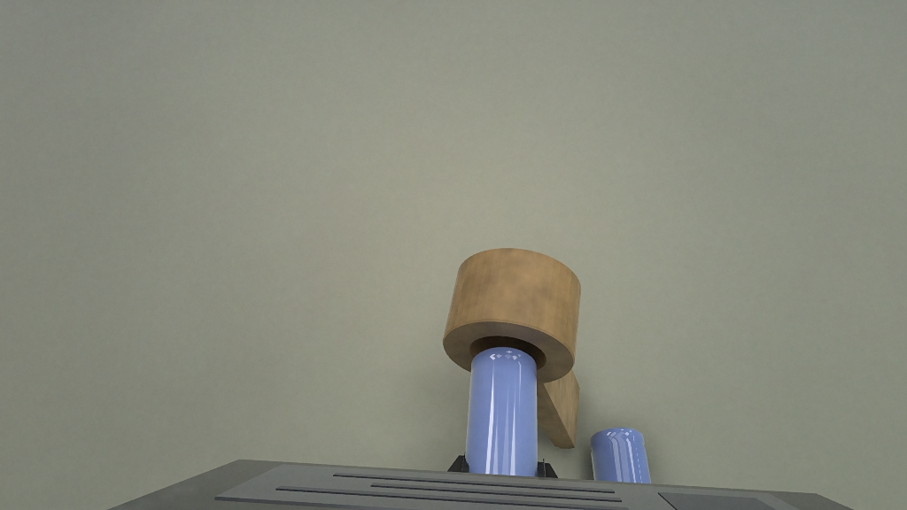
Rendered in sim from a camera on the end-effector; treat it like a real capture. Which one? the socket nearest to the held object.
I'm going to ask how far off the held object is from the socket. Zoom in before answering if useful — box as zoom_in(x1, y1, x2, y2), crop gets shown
zoom_in(420, 280, 650, 510)
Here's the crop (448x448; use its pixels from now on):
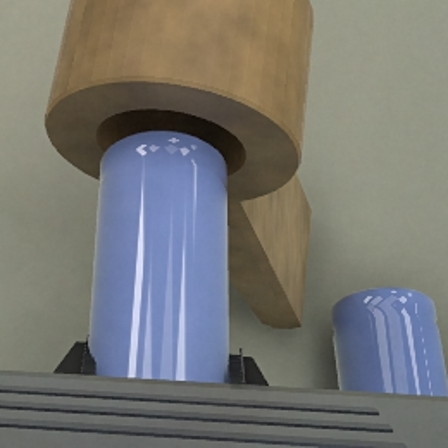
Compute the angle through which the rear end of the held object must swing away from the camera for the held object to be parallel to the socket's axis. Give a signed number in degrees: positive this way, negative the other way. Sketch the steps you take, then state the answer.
If it were straight, the held object would be seen about 64° from end-on
It's seen about 56° from end-on
Its rear end leans 64 - 56 = 8° toward the camera, so its leading end points away from the camera
Final answer: 8
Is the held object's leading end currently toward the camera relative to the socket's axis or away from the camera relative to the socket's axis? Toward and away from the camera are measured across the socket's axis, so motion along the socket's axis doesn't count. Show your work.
Leading end at (163, 162), socket at (170, 147)
Gap along the axis ≈ 1.8 mm
Pushed straight in, it lands at (165, 151)
Its miss has a component of 5.3 px away from the camera
Scale that way ≈ 3.17 px/mm
Offset = 5.3 / 3.17 = 1.7 mm
Final answer: Away
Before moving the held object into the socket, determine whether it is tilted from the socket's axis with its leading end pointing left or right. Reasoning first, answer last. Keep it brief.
Leading end at (163, 162)
20 mm back along its center line: (159, 290)
If it were straight, that would be at (142, 296)
The difference has a component of 16.1 px right
At about 7.55 px/mm, that's 16.1 / 7.55 = 2.1 mm
Its rear end leans asin(2.1 / 20) = 6° that way, so its leading end points left
Final answer: Left
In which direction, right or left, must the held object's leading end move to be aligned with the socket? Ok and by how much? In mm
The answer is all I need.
0.6 mm right
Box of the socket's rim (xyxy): [96, 109, 245, 181]
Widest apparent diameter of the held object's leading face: 126 px
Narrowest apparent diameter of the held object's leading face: 70 px
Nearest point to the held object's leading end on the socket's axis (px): (168, 158)
